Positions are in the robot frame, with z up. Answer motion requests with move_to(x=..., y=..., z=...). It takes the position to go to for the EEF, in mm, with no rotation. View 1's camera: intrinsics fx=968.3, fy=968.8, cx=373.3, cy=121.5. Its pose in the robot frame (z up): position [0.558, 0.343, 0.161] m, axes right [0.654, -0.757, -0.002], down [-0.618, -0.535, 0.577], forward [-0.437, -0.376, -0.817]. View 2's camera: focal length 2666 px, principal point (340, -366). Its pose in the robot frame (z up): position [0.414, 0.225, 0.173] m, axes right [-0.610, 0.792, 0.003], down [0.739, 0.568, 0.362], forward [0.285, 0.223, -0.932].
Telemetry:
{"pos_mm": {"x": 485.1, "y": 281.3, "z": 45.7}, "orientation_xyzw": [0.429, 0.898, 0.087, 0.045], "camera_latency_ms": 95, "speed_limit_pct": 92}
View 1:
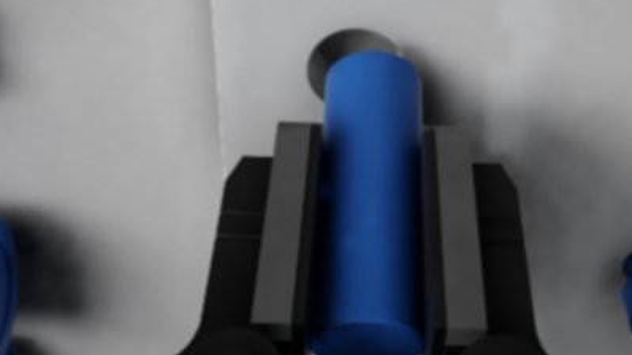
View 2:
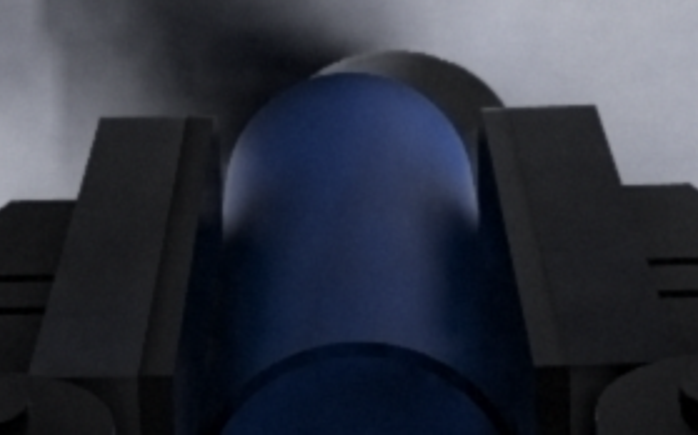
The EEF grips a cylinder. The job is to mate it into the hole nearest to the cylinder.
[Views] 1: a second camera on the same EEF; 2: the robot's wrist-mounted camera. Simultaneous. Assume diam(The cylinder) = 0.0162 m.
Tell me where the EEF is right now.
{"x": 485.1, "y": 281.3, "z": 45.7}
